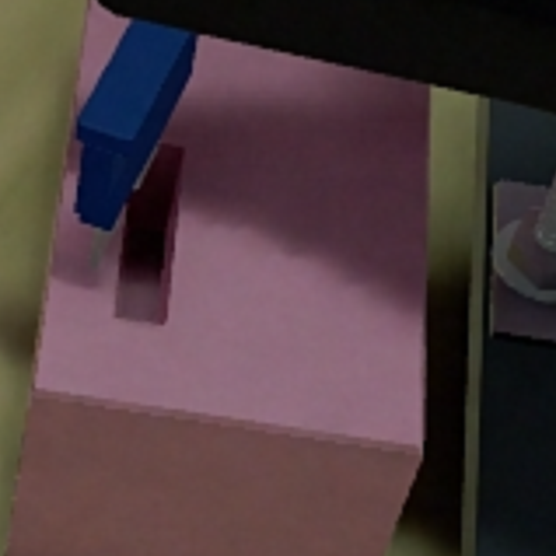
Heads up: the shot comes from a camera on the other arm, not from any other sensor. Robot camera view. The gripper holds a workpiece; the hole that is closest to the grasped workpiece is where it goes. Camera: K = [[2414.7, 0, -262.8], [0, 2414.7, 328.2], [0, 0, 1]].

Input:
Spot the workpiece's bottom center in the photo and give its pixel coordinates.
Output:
[123, 207]
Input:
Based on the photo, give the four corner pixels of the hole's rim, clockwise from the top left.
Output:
[134, 139], [185, 146], [166, 325], [112, 317]
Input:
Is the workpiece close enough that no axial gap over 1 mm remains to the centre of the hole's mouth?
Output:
Yes
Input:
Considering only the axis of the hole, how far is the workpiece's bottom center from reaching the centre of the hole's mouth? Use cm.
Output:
0.01 cm
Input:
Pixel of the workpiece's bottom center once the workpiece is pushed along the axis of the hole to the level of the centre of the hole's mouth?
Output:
[123, 208]
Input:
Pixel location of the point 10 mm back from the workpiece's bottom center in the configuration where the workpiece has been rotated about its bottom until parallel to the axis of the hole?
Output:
[140, 122]
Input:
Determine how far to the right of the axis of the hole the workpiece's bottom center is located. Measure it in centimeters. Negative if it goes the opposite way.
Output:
-0.24
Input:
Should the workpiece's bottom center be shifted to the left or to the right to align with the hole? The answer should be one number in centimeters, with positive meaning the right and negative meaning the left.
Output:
+0.24
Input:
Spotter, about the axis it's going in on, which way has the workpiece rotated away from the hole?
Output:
Clockwise
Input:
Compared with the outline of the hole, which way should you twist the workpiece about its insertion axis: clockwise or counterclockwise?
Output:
Twist it counterclockwise.
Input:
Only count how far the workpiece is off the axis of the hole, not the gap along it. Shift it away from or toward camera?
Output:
Toward
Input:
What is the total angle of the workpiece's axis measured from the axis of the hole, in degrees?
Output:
1.4
